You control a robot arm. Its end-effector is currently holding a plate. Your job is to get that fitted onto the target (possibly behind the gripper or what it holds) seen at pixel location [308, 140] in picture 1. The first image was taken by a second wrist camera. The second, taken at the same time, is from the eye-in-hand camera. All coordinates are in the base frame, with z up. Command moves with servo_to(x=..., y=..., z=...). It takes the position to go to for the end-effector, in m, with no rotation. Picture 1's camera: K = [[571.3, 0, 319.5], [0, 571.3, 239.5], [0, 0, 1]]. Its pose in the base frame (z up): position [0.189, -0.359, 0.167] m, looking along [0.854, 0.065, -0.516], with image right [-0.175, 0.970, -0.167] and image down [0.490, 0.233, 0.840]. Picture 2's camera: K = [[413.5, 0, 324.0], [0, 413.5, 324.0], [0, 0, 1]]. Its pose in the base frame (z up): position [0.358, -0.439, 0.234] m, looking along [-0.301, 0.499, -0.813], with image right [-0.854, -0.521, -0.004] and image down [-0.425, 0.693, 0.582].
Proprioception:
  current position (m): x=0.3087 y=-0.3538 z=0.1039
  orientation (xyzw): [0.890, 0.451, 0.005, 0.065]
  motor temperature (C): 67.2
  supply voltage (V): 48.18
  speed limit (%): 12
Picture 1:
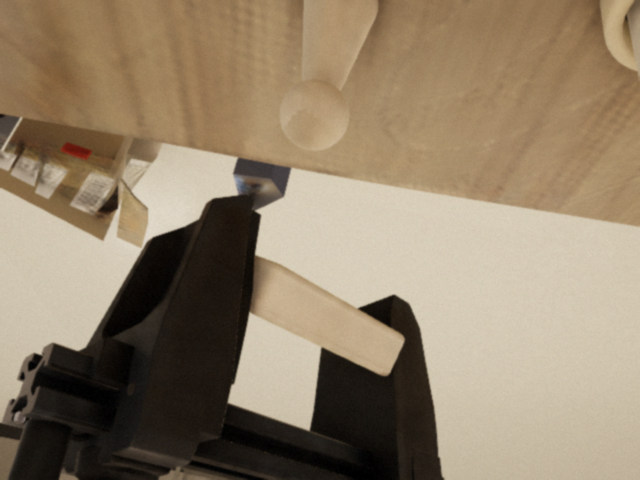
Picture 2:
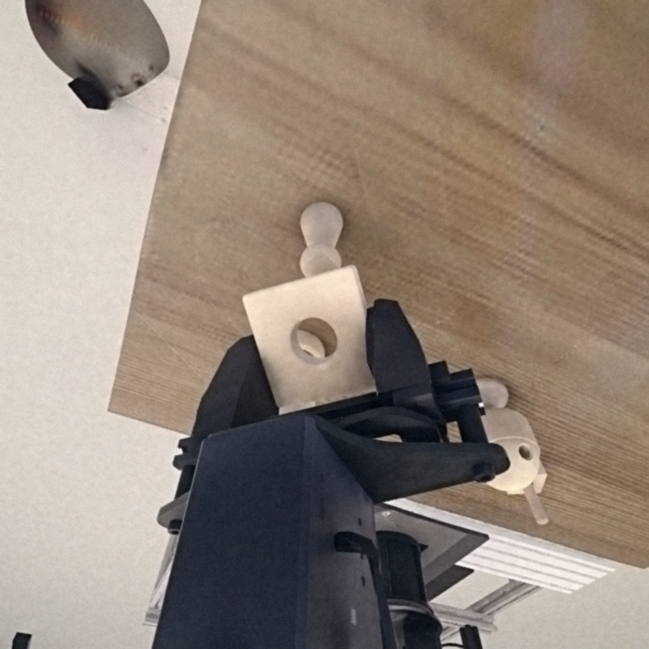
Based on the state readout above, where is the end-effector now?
x=0.3087 y=-0.3538 z=0.1039
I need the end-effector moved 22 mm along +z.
servo_to(x=0.3087, y=-0.3538, z=0.1259)
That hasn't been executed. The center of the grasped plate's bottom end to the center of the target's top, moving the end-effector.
servo_to(x=0.3102, y=-0.3569, z=0.0597)
